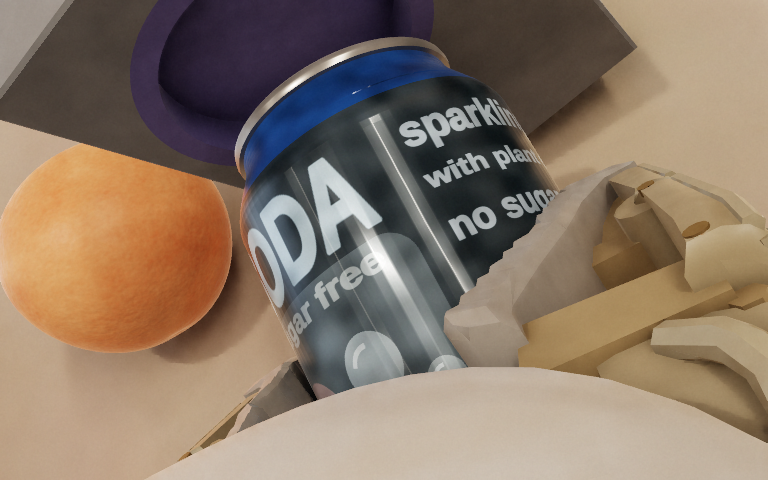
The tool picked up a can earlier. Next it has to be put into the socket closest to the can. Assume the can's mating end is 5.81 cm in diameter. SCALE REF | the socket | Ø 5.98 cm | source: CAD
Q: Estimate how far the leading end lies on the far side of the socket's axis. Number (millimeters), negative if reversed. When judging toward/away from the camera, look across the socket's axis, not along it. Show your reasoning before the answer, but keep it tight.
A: Leading end at (343, 116), socket at (291, 63)
Gap along the axis ≈ 11.7 mm
Pushed straight in, it lands at (325, 81)
Its miss has a component of 31.0 px further from the camera
Scale that way ≈ 2.88 px/mm
Offset = 31.0 / 2.88 = 10.8 mm
So: 10.8
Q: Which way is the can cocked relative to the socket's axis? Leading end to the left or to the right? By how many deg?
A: 2 degrees left
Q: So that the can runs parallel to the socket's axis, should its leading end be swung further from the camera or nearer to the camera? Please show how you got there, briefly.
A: If it were straight, the can would be seen about 53° from end-on
It's seen about 63° from end-on
Its rear end leans 63 - 53 = 10° further from the camera, so its leading end points nearer to the camera
So: further
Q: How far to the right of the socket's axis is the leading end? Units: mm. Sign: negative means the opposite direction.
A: 5.2
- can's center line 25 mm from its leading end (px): (391, 205)
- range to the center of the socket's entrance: 16.8 cm
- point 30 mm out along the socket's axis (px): (339, 163)
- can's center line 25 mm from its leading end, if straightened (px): (384, 200)
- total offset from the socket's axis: 12.0 mm
